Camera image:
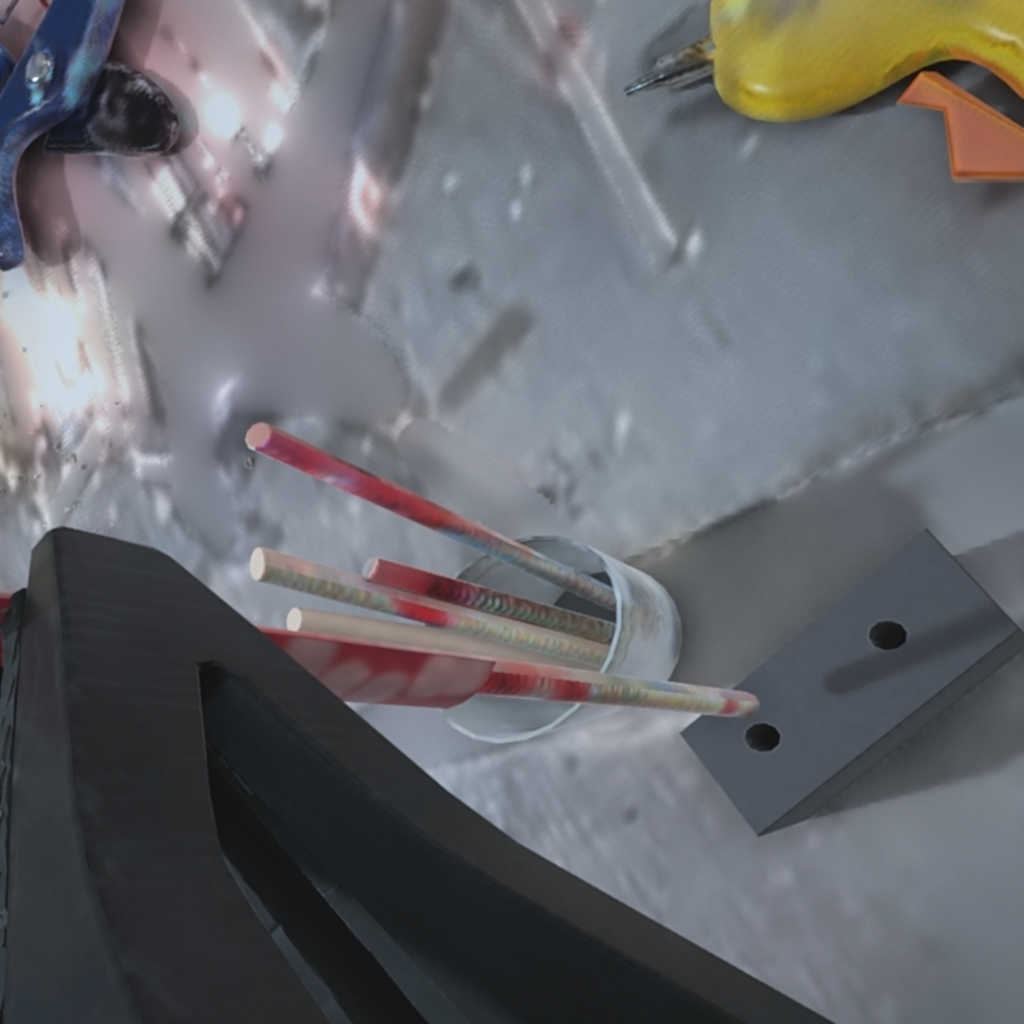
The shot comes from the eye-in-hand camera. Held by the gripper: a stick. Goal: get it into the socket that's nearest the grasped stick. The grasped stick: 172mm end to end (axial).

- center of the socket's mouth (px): (762, 737)
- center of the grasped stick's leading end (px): (745, 705)
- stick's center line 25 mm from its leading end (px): (686, 698)
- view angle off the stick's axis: 21.4°
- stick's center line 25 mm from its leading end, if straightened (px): (704, 703)
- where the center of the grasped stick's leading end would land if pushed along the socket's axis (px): (764, 705)
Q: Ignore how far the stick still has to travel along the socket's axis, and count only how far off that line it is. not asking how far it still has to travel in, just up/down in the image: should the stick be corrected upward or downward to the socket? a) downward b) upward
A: a
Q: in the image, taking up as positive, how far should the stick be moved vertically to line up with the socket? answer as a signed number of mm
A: -5.7 mm
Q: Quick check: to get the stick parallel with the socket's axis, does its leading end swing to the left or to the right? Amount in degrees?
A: left, 6.7°
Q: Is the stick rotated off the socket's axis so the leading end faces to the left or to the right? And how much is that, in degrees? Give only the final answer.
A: right, 6.7°
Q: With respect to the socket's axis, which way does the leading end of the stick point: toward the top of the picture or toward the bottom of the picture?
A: down
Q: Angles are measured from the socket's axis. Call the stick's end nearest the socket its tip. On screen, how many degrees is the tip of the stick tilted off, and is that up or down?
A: 1.7°, down
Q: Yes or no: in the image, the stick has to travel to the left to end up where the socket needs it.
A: Yes
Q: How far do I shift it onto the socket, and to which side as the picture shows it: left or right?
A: 0.6 mm to the left
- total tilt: 6.9°
